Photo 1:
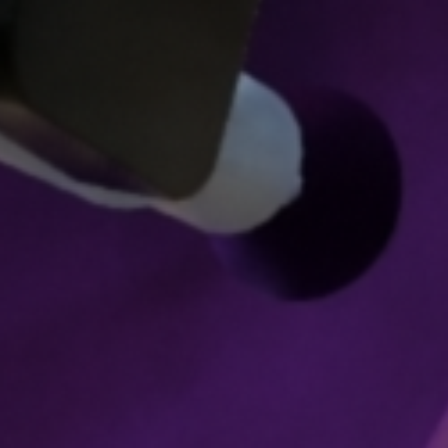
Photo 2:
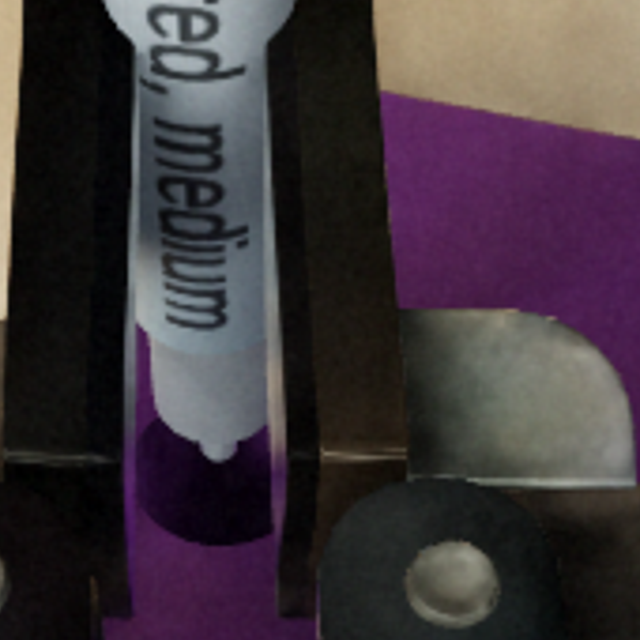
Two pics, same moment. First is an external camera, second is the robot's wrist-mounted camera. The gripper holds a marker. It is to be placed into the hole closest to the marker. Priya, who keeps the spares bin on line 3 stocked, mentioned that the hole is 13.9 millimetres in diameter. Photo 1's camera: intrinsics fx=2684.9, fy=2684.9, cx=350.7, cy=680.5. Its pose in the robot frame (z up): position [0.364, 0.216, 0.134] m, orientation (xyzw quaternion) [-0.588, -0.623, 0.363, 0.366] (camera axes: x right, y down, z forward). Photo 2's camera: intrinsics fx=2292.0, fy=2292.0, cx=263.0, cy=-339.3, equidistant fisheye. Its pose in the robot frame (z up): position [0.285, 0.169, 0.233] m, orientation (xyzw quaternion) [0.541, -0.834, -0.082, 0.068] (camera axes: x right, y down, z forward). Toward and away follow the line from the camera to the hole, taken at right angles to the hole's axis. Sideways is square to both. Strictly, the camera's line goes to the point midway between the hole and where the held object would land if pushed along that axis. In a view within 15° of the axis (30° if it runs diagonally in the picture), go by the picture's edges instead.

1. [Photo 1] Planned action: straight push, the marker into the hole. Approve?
Yes. It's lined up and straight, so guide it straight in.
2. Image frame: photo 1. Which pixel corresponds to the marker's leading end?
(288, 187)
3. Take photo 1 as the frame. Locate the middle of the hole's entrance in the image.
(301, 193)
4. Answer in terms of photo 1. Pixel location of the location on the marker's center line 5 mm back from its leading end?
(256, 171)
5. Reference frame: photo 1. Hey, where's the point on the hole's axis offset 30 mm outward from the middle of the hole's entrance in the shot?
(79, 88)
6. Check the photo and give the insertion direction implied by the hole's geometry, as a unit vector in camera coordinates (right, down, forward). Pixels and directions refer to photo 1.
[0.38, 0.02, 0.92]
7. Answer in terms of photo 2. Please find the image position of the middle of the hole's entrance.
(220, 469)
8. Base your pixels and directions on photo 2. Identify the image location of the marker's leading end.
(219, 452)
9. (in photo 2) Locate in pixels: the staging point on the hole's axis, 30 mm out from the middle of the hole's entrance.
(217, 235)
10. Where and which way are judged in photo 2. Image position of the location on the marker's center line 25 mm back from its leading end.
(212, 264)
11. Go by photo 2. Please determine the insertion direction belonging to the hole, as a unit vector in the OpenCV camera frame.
[-0.01, 0.79, 0.62]
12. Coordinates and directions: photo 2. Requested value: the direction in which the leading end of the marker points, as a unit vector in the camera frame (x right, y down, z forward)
[0.00, 0.77, 0.63]
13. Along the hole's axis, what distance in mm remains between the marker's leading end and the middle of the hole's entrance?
2.3 mm
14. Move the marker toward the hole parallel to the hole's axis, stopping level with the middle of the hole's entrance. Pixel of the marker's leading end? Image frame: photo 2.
(219, 468)
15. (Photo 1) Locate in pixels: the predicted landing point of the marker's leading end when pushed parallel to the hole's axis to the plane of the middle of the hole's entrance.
(302, 194)
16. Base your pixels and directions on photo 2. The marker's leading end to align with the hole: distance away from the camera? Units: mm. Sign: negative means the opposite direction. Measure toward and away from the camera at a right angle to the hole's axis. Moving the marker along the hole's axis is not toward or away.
-0.1
